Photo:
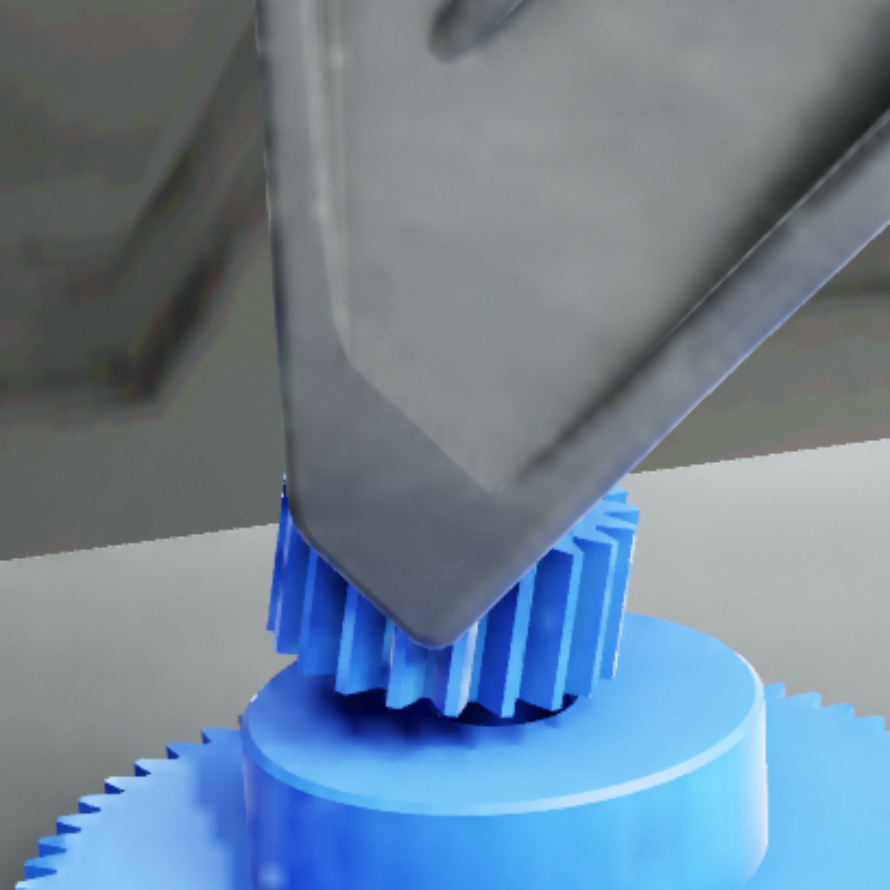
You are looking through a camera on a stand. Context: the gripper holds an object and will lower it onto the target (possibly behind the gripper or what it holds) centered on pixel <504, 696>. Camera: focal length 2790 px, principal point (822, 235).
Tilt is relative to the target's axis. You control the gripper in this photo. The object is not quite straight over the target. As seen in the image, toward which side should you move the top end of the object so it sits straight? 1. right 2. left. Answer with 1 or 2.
2

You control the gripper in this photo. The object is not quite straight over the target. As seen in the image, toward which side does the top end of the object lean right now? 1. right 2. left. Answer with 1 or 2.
1

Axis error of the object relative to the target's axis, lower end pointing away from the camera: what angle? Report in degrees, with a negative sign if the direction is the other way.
2

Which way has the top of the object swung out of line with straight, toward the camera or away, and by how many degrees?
Toward the camera, 2°

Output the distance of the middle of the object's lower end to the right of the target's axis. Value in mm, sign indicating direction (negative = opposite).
-3.7

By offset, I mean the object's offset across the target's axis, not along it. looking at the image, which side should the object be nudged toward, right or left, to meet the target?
right

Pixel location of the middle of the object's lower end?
(444, 642)

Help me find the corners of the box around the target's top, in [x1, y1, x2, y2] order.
[239, 603, 762, 808]

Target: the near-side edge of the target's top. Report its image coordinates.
(513, 806)

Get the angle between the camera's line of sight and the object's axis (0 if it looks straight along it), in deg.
67°

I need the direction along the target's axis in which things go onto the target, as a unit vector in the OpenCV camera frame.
[0.02, 0.97, 0.23]

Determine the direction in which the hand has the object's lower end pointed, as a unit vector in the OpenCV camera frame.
[-0.16, 0.96, 0.23]

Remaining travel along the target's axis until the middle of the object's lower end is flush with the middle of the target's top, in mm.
3.9 mm

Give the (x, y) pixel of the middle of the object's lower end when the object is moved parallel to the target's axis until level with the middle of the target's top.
(447, 698)

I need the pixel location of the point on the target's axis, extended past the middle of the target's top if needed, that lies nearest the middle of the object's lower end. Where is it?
(501, 640)
